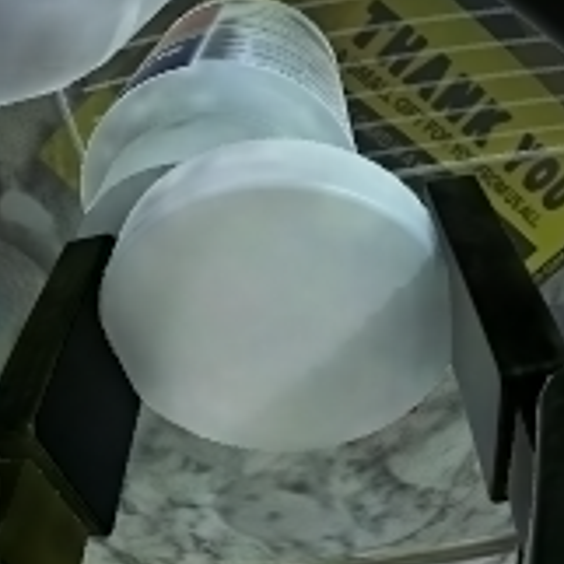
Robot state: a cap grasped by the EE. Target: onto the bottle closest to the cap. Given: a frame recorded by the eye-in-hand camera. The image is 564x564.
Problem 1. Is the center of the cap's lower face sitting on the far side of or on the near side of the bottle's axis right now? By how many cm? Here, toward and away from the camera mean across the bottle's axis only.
near side, 0.41 cm

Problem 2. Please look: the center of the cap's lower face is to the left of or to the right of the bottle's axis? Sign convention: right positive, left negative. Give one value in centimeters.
1.10

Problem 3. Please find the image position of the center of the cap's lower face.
(280, 290)

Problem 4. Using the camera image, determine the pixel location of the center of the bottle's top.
(203, 286)

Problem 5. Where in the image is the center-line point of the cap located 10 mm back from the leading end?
(278, 340)

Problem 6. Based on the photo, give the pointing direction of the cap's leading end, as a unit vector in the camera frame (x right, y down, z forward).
[0.01, -0.58, 0.82]

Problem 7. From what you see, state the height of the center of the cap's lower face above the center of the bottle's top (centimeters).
0.45 cm

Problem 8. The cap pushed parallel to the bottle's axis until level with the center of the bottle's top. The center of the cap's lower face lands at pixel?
(280, 271)
